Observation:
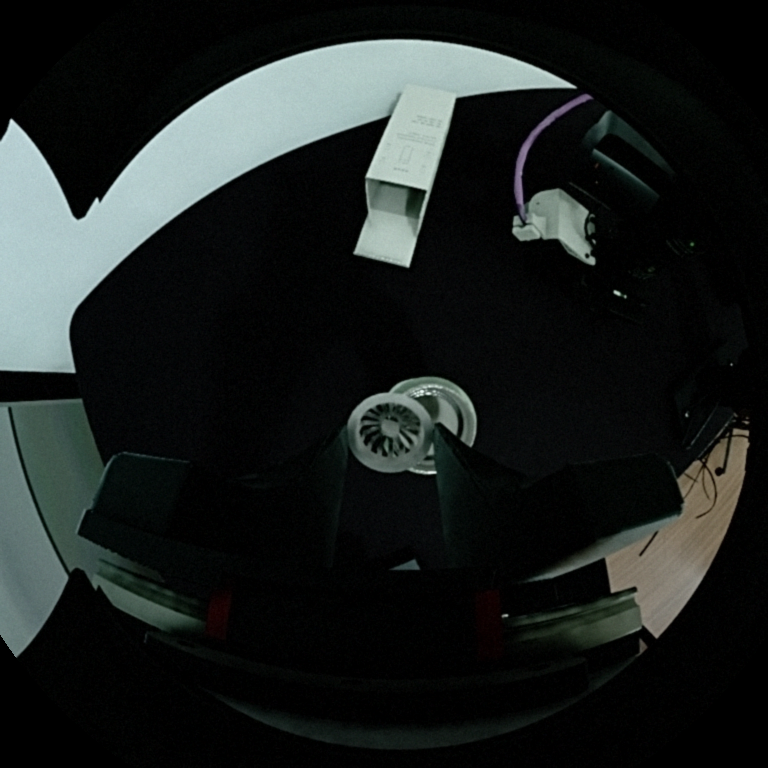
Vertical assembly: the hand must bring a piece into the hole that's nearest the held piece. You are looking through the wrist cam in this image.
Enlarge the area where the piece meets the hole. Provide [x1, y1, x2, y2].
[270, 300, 510, 540]
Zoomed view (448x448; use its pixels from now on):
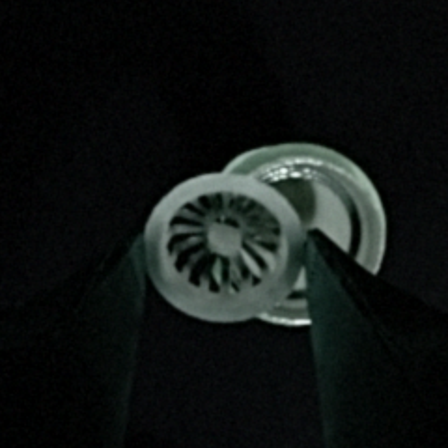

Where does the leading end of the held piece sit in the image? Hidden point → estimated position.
[225, 227]

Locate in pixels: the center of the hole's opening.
[302, 242]

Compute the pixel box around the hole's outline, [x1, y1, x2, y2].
[223, 163, 379, 319]

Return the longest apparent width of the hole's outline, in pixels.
159 px

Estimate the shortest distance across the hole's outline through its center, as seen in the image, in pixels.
153 px

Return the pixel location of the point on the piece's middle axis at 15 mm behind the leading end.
[224, 249]

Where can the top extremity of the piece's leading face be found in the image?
[225, 176]

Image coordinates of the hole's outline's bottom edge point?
[301, 320]

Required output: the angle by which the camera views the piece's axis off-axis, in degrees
23°

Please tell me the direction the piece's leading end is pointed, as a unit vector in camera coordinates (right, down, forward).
[0.05, -0.27, 0.96]

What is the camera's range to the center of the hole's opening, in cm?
17.8 cm

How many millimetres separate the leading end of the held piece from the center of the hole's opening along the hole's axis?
Can't tell exactly from nearly end-on: probably 0 to 11 mm. A look from the side would settle it.

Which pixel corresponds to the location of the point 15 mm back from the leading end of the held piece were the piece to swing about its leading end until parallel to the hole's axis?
[225, 234]

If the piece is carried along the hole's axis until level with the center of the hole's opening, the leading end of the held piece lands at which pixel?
[225, 224]

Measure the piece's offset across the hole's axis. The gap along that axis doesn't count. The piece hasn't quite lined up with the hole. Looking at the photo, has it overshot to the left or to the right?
It has overshot to the left.

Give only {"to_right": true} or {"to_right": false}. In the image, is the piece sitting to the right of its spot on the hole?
{"to_right": false}

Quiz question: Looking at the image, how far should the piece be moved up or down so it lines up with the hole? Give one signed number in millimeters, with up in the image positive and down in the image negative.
-5.5 mm

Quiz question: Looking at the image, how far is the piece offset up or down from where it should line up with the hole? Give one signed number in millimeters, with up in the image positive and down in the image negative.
+5.5 mm

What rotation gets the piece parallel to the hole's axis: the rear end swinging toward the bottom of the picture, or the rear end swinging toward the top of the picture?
up
